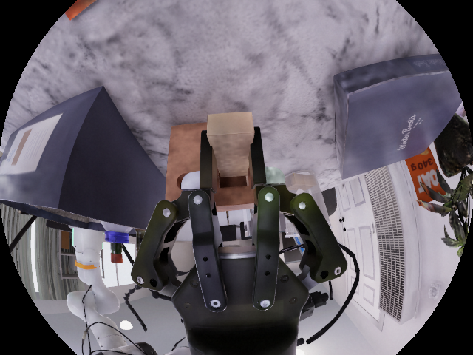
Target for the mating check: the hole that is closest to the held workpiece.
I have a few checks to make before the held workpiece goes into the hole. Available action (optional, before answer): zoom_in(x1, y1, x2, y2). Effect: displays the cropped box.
zoom_in(170, 80, 300, 210)
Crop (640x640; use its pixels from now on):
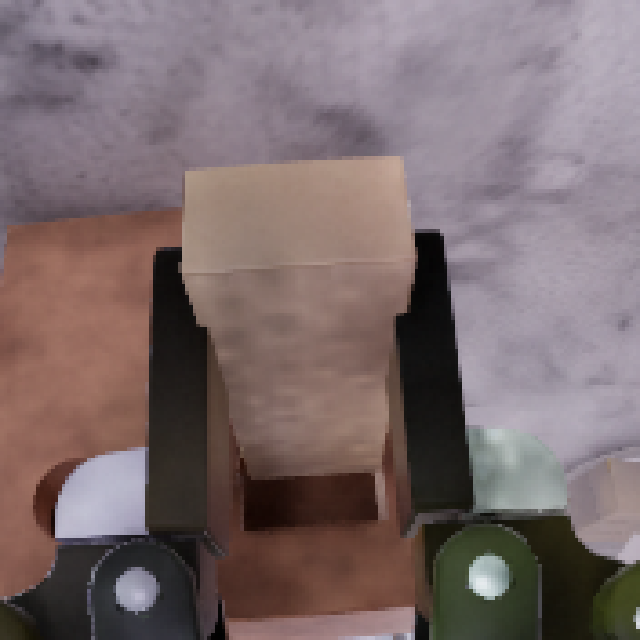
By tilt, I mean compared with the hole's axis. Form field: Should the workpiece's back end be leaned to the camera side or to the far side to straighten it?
The back end should be leaned 5° to the far side.
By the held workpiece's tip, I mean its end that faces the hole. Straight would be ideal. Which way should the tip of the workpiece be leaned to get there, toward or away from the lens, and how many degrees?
Toward the lens, 5°
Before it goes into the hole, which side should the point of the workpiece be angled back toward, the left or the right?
It should be angled back toward the left.
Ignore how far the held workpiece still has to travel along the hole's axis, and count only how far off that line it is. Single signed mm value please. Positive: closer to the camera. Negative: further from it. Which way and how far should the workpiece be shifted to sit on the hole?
7.4
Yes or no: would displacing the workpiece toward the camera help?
Yes
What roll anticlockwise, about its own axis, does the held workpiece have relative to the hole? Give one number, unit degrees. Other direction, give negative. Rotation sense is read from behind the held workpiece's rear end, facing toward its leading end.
-2
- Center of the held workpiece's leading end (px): [313, 440]
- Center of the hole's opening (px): [312, 482]
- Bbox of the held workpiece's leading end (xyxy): [247, 401, 381, 480]
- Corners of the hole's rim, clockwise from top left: [236, 446], [378, 436], [389, 519], [242, 531]
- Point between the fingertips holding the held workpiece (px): [302, 271]
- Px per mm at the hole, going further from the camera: 4.8
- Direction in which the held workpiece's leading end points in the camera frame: [0.01, 0.29, 0.96]
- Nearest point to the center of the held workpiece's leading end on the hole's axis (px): [312, 475]
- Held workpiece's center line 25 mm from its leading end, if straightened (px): [318, 378]
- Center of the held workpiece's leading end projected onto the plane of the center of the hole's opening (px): [312, 447]
